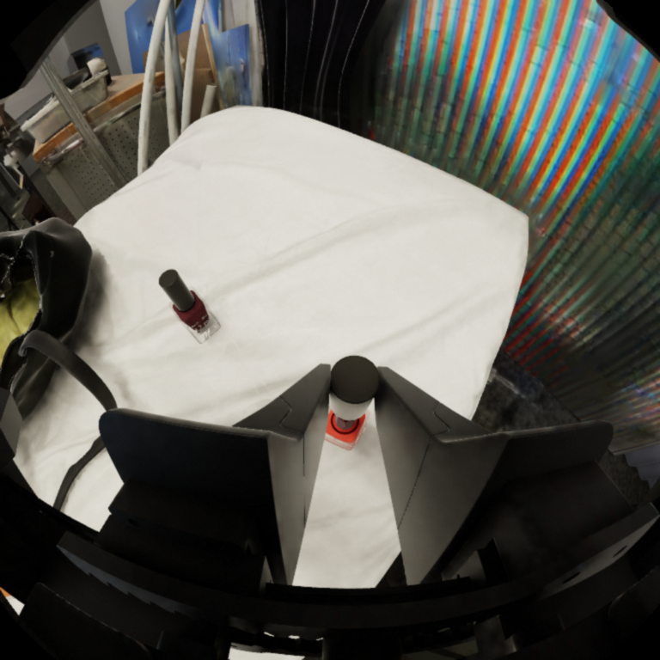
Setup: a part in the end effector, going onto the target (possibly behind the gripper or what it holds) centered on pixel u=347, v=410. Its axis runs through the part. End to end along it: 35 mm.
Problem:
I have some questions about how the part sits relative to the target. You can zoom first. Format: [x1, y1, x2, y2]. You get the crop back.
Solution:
[300, 360, 400, 460]
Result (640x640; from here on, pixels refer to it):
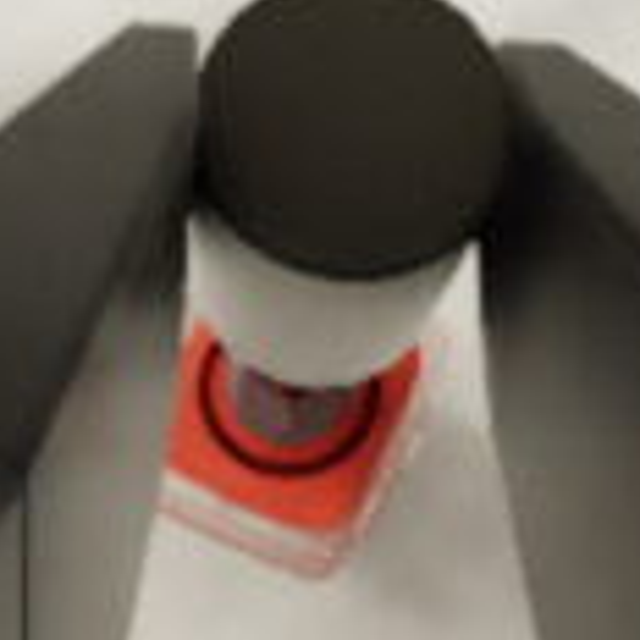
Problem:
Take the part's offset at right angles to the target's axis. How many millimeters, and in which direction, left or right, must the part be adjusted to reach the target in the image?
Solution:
1 mm, right
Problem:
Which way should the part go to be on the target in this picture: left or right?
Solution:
right
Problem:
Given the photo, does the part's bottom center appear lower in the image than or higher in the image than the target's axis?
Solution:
Lower
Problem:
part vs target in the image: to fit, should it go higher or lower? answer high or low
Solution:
high
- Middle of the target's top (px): [305, 326]
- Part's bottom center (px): [317, 267]
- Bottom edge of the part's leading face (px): [319, 388]
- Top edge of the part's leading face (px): [315, 150]
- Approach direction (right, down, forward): [0.00, 0.46, 0.89]
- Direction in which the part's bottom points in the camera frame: [0.01, 0.45, 0.89]
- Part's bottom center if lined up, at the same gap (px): [329, 236]
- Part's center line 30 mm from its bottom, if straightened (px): [350, 139]
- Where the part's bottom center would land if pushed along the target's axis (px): [295, 351]
